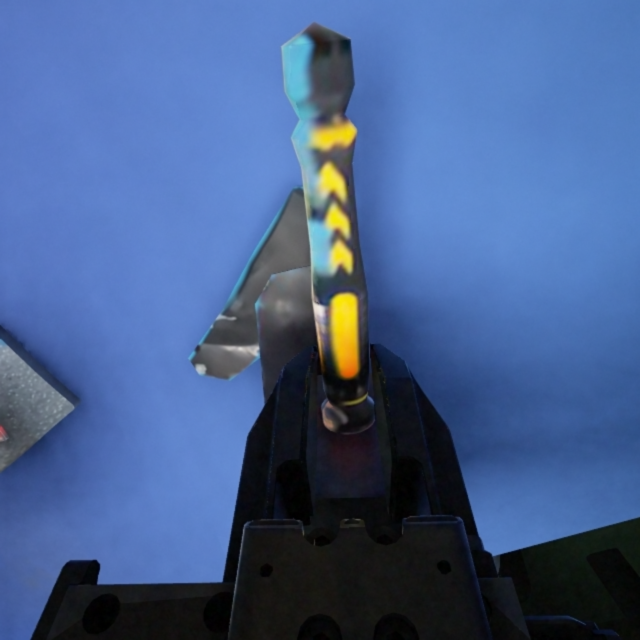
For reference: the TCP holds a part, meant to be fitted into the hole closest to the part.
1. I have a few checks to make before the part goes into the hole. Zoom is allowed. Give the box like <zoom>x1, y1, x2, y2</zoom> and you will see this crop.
<zoom>180, 260, 470, 550</zoom>
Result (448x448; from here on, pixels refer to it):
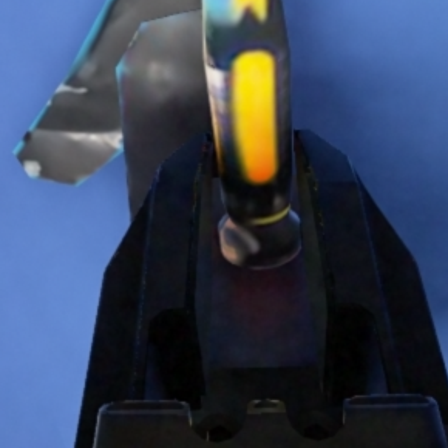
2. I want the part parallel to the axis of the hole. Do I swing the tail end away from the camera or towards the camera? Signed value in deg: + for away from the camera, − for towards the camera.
0
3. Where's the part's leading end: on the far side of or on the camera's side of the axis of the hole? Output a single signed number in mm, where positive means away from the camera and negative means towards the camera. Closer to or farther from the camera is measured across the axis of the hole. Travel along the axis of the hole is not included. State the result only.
-10.8
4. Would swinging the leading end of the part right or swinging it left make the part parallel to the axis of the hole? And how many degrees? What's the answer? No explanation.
Left, 1°
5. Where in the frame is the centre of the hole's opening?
(258, 231)
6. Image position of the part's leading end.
(260, 246)
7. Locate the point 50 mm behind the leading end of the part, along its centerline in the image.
(245, 69)
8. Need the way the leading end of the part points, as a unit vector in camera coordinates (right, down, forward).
[0.10, 0.81, 0.59]
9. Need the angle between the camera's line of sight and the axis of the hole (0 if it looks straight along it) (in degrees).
43°
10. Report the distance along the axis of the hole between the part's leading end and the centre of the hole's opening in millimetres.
6.8 mm
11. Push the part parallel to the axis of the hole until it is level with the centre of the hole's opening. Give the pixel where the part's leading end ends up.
(262, 265)
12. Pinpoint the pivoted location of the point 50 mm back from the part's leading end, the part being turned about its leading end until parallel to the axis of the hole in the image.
(249, 69)
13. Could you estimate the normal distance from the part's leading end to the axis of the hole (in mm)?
10.8 mm
